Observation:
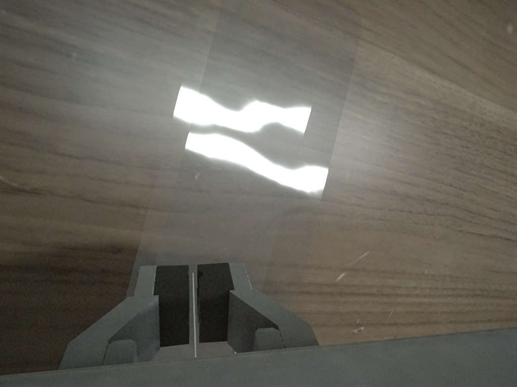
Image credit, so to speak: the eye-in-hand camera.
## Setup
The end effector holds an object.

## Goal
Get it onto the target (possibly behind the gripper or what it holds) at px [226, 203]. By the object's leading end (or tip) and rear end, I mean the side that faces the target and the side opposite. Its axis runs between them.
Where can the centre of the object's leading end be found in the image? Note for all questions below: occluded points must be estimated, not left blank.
[260, 167]
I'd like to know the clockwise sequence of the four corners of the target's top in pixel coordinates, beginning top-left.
[199, 2], [329, 61], [247, 370], [107, 366]
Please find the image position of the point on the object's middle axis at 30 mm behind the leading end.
[297, 166]
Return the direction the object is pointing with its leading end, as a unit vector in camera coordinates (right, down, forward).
[-0.39, -0.05, 0.92]
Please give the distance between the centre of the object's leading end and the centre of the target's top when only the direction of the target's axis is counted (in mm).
21.1 mm
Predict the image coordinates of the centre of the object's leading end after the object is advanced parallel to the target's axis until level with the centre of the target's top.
[241, 164]
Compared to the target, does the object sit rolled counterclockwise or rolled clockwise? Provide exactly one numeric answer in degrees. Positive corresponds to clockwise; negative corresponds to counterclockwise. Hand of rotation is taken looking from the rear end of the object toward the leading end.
+1
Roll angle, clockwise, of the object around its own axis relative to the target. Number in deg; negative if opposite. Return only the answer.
+1
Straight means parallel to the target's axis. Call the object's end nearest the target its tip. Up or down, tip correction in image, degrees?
Up 4°
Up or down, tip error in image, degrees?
Down 4°
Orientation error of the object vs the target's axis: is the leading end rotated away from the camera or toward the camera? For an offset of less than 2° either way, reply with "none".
none
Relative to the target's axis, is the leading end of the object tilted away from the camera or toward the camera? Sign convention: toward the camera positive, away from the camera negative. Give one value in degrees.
-1
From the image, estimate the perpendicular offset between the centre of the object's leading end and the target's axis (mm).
18.5 mm
